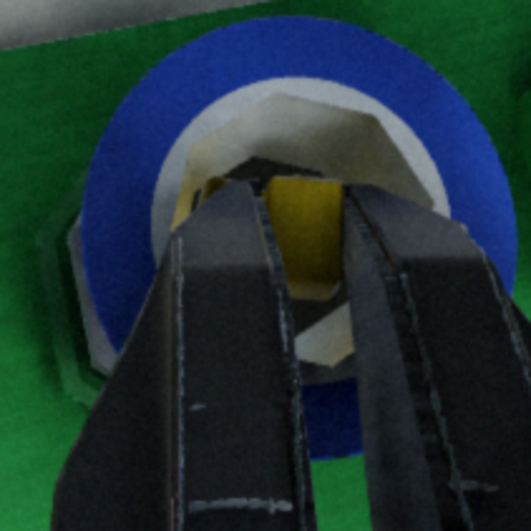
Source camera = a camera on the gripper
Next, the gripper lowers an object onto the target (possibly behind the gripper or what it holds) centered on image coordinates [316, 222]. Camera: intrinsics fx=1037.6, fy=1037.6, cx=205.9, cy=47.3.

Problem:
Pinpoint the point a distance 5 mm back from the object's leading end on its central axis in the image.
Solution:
[302, 235]
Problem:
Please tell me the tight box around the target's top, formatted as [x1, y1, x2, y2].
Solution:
[277, 170, 355, 276]
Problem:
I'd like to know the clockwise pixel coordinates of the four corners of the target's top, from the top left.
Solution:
[287, 170], [355, 180], [347, 276], [277, 266]
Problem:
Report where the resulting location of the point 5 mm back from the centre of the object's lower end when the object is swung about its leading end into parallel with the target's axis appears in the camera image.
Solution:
[308, 243]
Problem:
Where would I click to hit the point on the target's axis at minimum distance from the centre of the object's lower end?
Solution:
[332, 212]
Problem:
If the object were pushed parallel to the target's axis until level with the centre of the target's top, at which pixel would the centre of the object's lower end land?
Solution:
[285, 256]
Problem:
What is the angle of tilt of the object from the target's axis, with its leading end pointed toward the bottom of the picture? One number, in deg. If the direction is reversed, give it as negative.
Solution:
9
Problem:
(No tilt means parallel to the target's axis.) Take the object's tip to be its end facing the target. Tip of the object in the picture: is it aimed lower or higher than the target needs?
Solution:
lower
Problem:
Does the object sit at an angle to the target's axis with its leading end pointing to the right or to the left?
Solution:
right
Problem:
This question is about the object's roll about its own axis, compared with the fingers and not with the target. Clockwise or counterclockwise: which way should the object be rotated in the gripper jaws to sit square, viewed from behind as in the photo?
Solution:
Counterclockwise
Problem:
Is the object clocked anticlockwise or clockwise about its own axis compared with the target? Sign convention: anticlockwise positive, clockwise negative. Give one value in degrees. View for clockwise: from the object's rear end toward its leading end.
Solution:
2
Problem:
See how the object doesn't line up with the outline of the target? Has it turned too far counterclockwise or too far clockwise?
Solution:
counterclockwise
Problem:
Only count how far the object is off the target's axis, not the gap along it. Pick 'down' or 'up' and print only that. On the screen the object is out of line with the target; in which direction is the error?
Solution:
down
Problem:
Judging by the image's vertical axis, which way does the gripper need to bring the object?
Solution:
Up
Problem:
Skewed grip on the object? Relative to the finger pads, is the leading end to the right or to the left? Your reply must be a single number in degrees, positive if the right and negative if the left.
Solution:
0
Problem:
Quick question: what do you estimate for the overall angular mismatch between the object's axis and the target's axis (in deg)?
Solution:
11°
